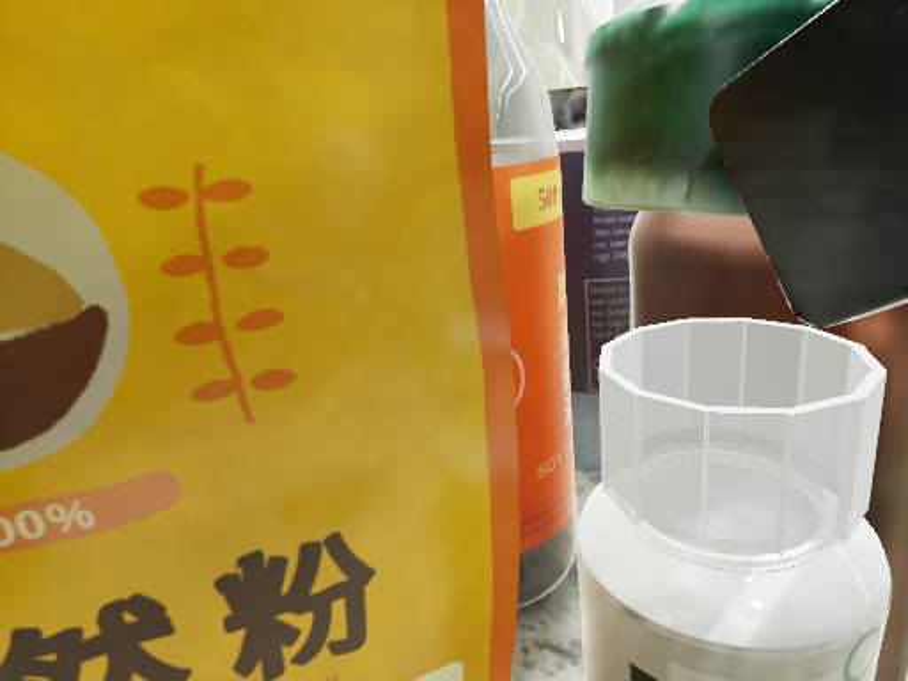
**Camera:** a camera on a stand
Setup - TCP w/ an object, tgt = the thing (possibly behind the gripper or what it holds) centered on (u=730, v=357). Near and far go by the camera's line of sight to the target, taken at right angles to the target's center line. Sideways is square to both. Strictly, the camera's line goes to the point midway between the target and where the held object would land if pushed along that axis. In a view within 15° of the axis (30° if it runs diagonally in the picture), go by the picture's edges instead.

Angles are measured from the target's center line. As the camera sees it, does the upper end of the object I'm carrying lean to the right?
Yes
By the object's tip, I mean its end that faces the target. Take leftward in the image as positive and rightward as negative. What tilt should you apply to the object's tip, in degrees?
-4°
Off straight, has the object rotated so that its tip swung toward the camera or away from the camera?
Toward the camera
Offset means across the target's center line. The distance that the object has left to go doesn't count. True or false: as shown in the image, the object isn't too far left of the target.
True
